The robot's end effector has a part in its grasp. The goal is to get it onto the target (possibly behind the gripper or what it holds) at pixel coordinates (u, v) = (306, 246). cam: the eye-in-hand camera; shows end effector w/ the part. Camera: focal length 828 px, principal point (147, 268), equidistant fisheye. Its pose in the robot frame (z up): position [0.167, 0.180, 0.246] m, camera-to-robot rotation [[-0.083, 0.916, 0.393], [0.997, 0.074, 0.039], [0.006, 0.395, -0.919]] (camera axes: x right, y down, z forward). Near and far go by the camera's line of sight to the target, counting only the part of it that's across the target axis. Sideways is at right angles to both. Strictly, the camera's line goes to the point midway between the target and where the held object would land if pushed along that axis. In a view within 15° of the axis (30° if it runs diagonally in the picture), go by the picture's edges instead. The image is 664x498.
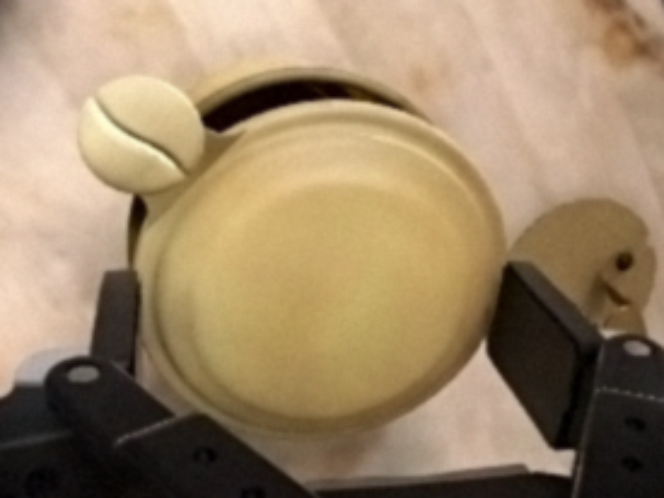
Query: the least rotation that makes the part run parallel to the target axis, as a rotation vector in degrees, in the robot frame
[0, -6, 0]
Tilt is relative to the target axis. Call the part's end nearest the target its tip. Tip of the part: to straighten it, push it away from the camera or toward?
Away
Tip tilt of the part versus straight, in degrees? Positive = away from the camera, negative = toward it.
-4°
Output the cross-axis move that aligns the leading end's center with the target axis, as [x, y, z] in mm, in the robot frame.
[-5.6, -3.4, 0.0]
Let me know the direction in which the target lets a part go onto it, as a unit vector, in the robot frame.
[0.00, 0.00, -1.00]
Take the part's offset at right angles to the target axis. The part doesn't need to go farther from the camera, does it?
No, it doesn't.
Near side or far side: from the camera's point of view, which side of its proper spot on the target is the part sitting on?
Far side
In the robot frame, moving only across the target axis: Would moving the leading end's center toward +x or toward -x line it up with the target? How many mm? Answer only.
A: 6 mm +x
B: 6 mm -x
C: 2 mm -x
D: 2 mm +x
B
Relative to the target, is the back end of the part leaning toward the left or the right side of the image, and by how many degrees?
Toward the left side, 3 degrees
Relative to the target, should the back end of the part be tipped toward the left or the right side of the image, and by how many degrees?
Toward the right side, 3 degrees
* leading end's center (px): (324, 285)
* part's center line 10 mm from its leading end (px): (333, 312)
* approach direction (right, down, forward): [-0.01, -0.39, 0.92]
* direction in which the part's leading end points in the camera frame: [0.01, -0.48, 0.88]
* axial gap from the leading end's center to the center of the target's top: 6 mm
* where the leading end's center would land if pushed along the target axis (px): (318, 273)
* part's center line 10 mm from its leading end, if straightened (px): (334, 308)
